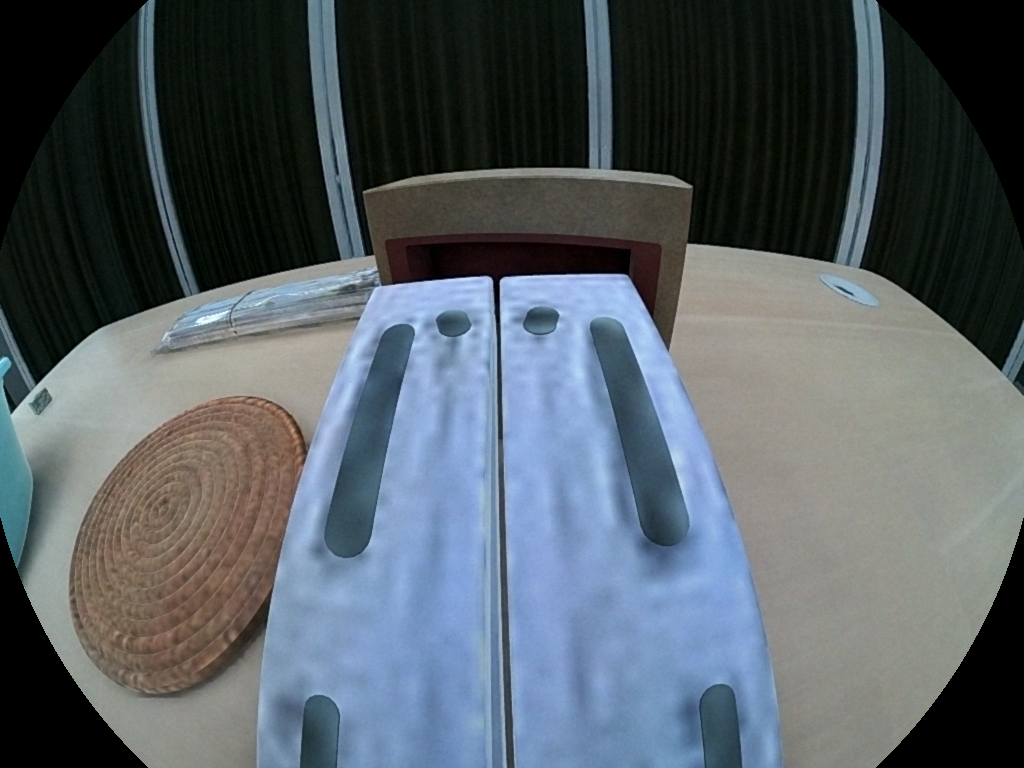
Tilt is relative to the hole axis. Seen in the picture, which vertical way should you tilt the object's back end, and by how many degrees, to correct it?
Up, 8°

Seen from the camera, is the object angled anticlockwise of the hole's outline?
No

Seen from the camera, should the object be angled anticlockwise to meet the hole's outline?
Yes

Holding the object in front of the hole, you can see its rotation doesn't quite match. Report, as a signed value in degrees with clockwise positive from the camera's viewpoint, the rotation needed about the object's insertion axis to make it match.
-3 degrees

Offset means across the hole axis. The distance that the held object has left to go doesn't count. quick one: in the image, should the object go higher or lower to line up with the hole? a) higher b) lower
a

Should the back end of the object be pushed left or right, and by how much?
Left, 16°
